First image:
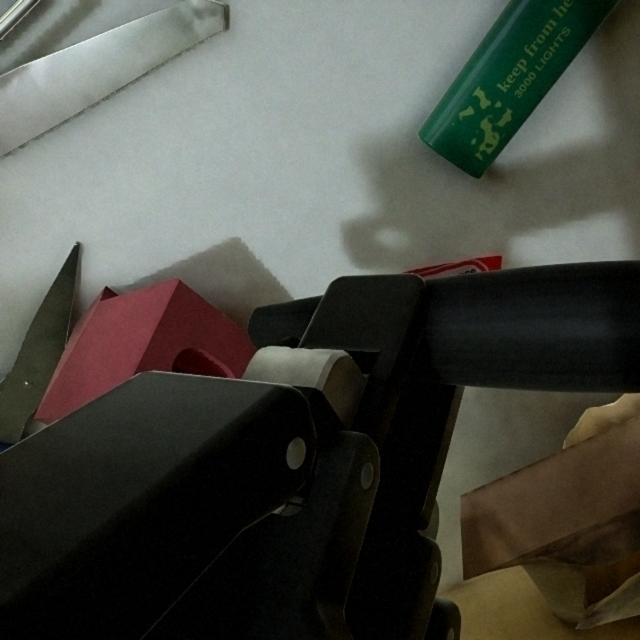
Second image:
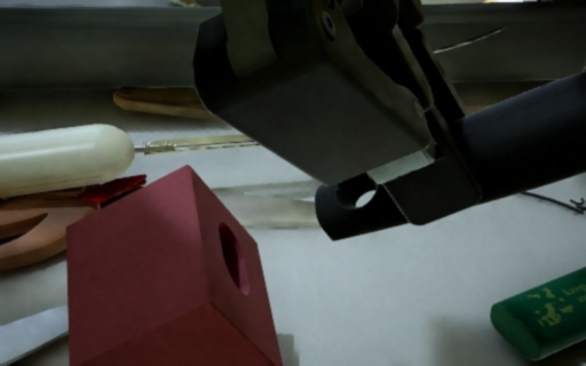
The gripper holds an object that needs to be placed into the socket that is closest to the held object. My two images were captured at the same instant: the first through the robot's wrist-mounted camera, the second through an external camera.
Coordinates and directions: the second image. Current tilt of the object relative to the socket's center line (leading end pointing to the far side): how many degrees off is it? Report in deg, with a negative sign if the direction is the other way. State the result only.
+7.3
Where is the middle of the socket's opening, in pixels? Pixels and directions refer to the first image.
(206, 381)
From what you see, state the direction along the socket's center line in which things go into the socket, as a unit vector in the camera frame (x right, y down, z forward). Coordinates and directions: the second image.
[-0.88, 0.44, 0.20]
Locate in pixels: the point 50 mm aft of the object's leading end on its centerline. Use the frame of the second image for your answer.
(480, 157)
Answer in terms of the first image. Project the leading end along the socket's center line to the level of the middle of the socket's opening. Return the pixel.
(198, 347)
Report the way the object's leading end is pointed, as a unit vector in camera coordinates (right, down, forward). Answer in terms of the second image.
[-0.89, 0.33, 0.33]
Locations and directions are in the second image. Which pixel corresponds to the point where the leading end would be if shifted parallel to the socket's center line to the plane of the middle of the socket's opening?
(242, 253)
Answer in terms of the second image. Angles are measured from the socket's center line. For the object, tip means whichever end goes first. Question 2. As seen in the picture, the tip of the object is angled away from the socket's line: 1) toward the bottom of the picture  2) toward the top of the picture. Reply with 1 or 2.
2
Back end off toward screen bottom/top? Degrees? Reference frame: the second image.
Toward screen bottom, 6.0°
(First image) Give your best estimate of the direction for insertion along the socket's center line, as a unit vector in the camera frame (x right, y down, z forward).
[-0.77, 0.14, 0.62]
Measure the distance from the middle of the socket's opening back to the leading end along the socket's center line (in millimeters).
27.3 mm
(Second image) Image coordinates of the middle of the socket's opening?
(234, 257)
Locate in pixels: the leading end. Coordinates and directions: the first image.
(264, 336)
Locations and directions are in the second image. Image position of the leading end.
(321, 214)
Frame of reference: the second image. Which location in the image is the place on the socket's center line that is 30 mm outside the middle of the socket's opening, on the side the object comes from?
(324, 213)
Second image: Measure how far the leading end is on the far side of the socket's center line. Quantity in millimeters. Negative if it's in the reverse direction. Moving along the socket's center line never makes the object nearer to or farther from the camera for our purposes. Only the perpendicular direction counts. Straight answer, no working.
+10.3
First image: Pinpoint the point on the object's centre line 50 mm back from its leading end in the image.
(451, 332)
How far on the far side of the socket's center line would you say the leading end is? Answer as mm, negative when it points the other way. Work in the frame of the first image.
-1.5
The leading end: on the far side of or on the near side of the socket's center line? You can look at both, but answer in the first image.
Near side
